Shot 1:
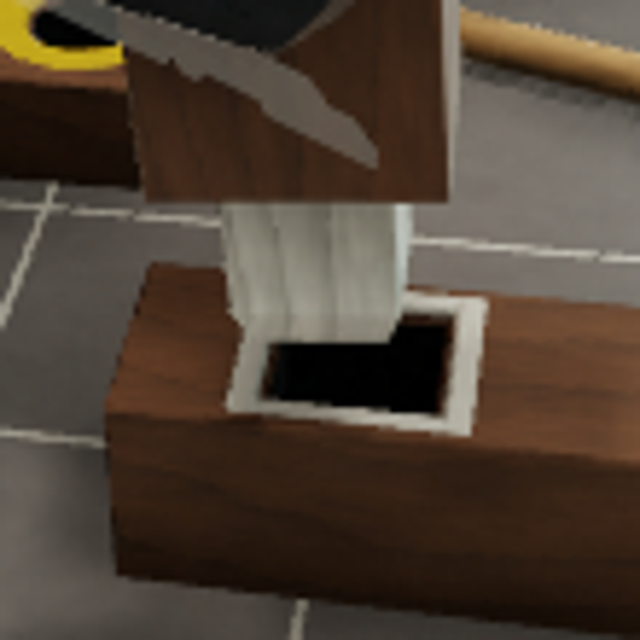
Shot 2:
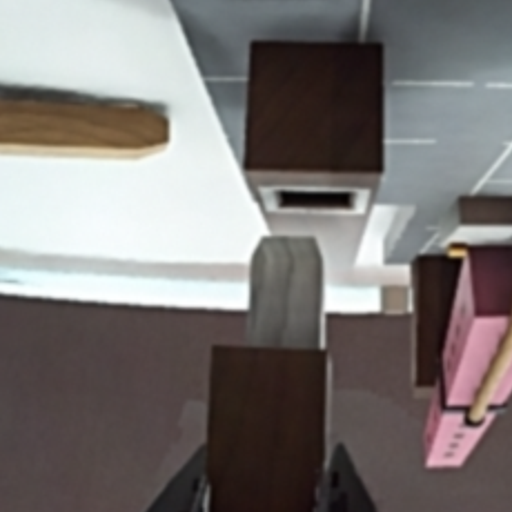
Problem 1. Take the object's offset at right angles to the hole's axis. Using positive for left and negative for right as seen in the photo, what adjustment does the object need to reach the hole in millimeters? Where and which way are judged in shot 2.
-3.4 mm
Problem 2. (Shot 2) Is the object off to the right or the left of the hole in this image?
The left
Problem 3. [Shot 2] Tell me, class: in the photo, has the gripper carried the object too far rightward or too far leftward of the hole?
It has carried it too far leftward.
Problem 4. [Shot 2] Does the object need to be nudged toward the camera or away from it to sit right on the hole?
Away from it
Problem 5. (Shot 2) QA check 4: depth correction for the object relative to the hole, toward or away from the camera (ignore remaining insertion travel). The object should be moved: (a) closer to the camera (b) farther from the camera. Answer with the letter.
b
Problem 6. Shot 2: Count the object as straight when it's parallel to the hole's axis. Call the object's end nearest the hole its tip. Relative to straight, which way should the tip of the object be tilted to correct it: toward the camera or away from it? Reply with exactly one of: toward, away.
toward
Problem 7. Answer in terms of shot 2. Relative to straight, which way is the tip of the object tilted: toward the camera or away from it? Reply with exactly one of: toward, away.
away
